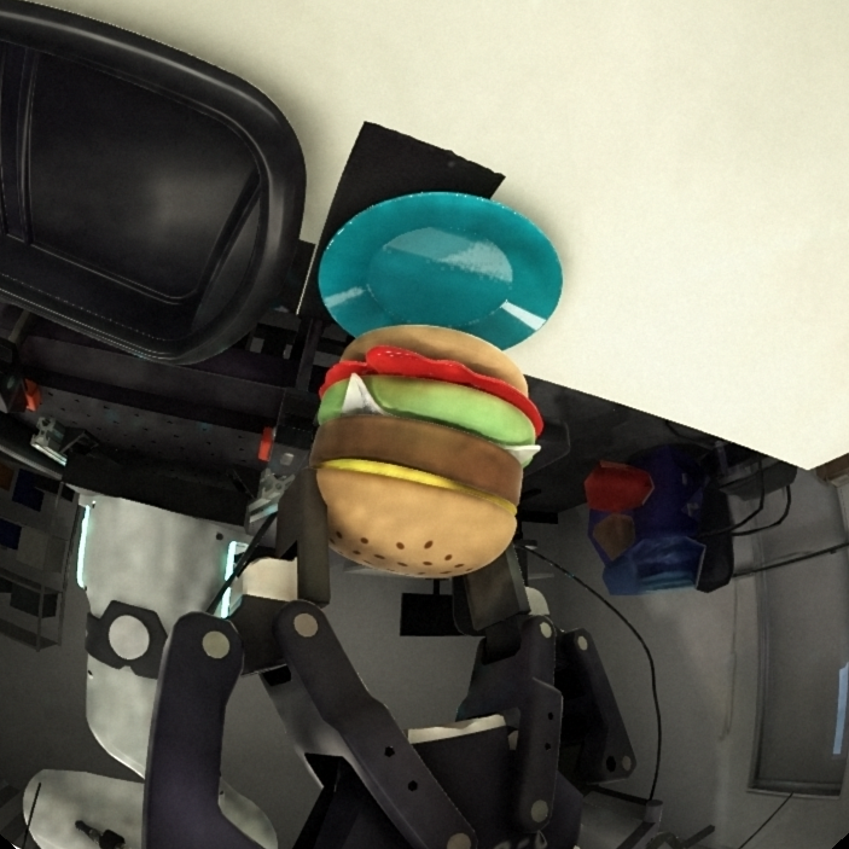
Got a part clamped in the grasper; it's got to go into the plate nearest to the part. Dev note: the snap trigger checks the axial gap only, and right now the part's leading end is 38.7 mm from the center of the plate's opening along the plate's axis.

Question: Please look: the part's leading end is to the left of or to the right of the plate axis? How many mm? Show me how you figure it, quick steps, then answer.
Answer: Leading end at [436, 369], plate at [441, 294]
Gap along the axis ≈ 38.7 mm
Pushed straight in, it lands at [438, 288]
Its miss has a component of 2.9 px left
Scale that way ≈ 2.48 px/mm
Offset = 2.9 / 2.48 = 1.2 mm
Answer: 1.2 mm left
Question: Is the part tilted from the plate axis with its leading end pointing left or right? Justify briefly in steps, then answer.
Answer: Leading end at [436, 369]
50 mm back along its center line: [406, 512]
If it were straight, that would be at [431, 512]
The difference has a component of 24.7 px left
At about 3.28 px/mm, that's 24.7 / 3.28 = 7.5 mm
Its tail end leans asin(7.5 / 50) = 9° that way, so its leading end points right
Answer: Right
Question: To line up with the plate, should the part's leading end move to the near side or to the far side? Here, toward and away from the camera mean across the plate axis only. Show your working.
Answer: Leading end at [436, 369], plate at [441, 294]
Gap along the axis ≈ 38.7 mm
Pushed straight in, it lands at [438, 288]
Its miss has a component of 6.4 px to the near side
Scale that way ≈ 1.66 px/mm
Offset = 6.4 / 1.66 = 3.9 mm
Answer: Far side
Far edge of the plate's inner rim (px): [439, 357]
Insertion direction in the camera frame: [0.04, -0.90, 0.44]
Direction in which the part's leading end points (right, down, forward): [0.19, -0.92, 0.35]
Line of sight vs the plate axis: 48°
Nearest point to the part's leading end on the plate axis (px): [439, 375]
